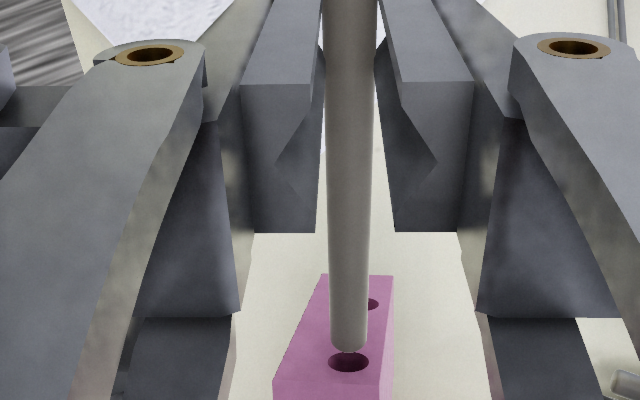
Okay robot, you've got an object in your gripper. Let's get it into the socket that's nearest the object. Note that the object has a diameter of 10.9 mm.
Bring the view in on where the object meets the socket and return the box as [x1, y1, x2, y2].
[230, 200, 430, 400]
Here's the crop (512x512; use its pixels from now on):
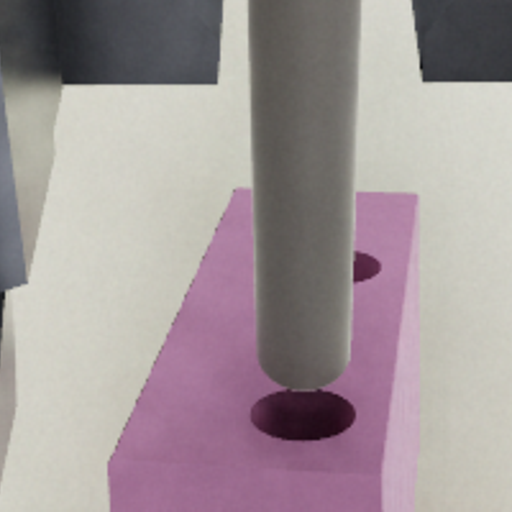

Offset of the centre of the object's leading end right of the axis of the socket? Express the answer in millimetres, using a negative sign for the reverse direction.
0.2

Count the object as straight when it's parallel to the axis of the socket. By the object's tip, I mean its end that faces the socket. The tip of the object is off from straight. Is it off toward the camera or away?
away

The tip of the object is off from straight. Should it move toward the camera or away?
toward

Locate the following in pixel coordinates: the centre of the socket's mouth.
[302, 413]

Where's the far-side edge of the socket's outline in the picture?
[302, 388]

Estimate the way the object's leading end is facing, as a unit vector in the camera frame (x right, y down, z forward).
[0.03, 0.80, 0.61]

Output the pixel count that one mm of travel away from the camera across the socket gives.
4.2

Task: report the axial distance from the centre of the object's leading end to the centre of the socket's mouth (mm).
6.6 mm

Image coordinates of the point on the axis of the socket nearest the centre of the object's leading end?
[301, 362]

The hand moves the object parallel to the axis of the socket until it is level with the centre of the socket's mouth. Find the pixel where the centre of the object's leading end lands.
[304, 411]
